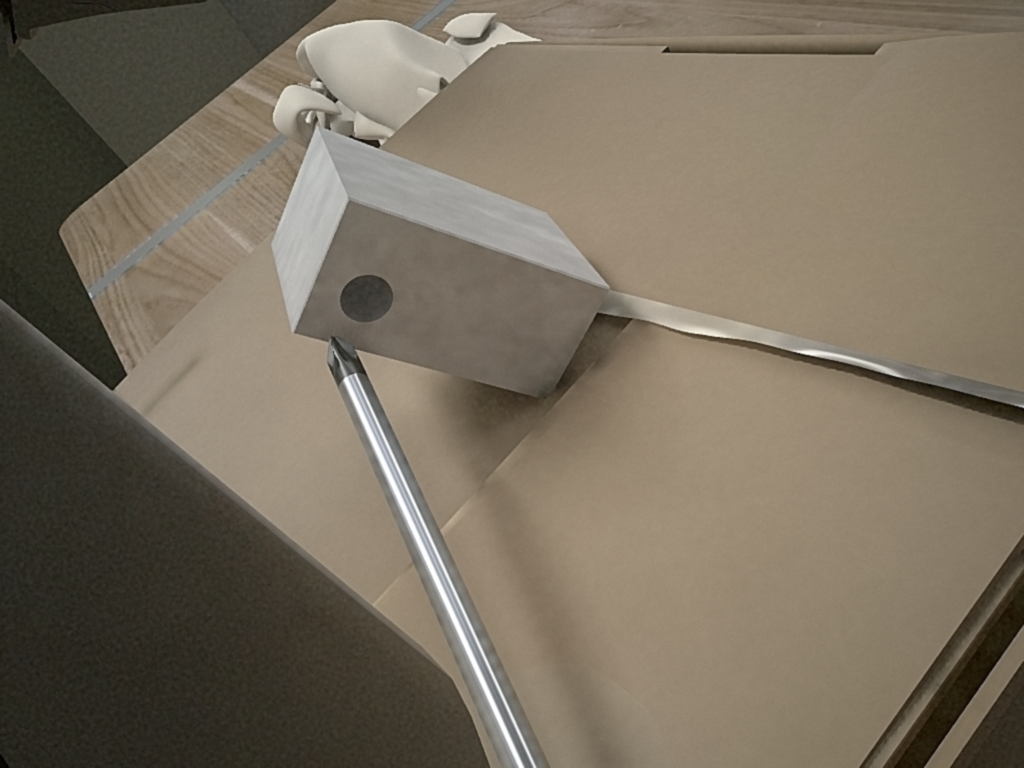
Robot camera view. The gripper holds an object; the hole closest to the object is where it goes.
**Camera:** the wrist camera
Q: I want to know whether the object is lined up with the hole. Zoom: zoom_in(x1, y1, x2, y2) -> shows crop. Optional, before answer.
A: zoom_in(210, 260, 400, 450)
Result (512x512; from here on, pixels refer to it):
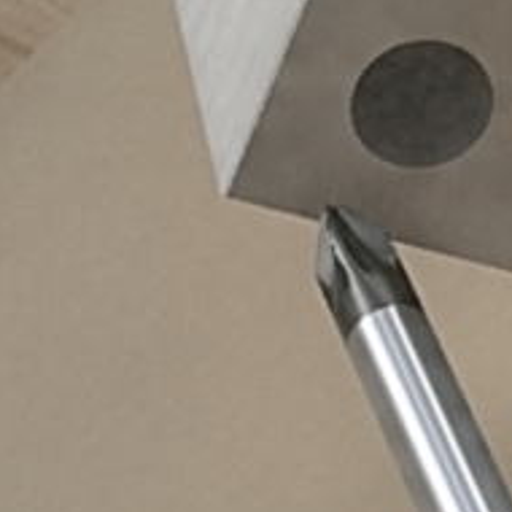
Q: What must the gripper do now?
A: Swing the object's rear end 4° left and 12° towards the camera, pivoting on its leading end. Move the object 9 mm right and 5 mm towards the camera. Then push it straight in.
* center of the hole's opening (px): (422, 104)
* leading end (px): (332, 210)
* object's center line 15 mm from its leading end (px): (393, 347)
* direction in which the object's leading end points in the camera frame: [-0.40, -0.66, 0.63]
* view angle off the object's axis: 43°
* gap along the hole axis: 3 mm
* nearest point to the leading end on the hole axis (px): (429, 121)
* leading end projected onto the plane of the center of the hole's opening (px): (326, 193)
